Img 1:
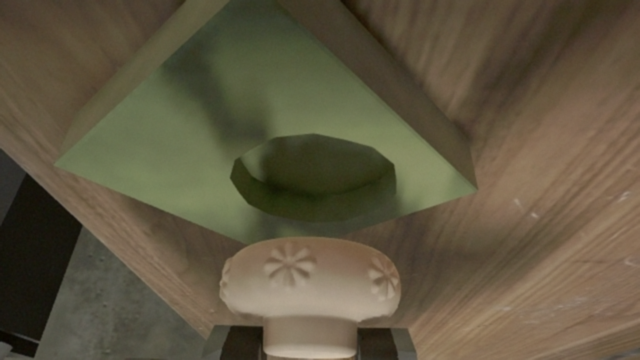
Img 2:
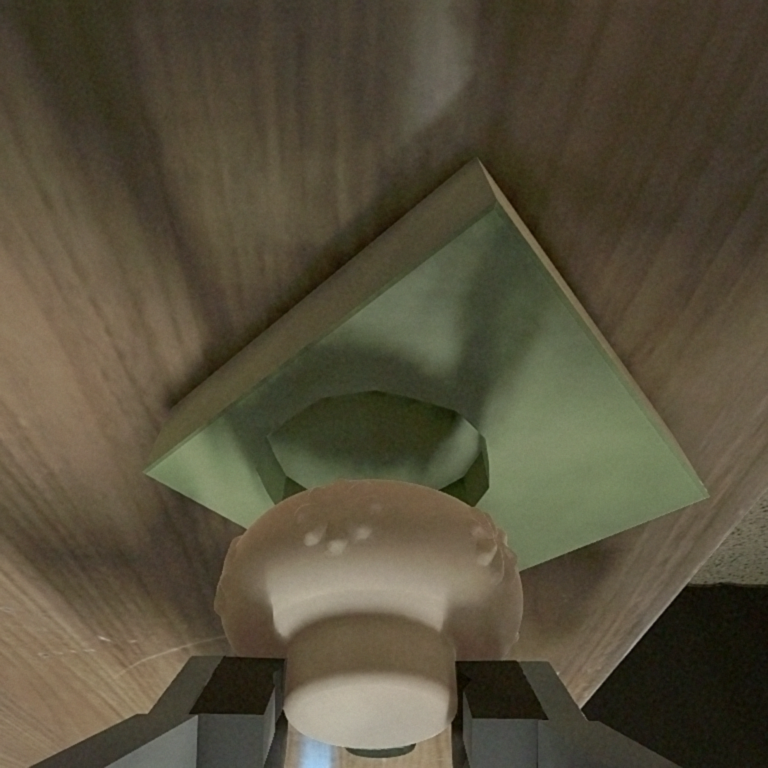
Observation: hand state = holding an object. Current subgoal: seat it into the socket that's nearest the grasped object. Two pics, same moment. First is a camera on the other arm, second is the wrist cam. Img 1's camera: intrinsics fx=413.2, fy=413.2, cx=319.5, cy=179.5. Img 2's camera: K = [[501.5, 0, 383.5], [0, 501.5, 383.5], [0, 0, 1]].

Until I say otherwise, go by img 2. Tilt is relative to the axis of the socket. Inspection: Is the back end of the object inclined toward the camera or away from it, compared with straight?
The back end is inclined 4° toward the camera.
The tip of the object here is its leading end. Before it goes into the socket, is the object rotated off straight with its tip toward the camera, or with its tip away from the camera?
It's rotated with its tip away from the camera.
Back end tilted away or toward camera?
toward
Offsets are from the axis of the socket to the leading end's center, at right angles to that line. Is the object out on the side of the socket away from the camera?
No
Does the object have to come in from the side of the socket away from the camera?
No
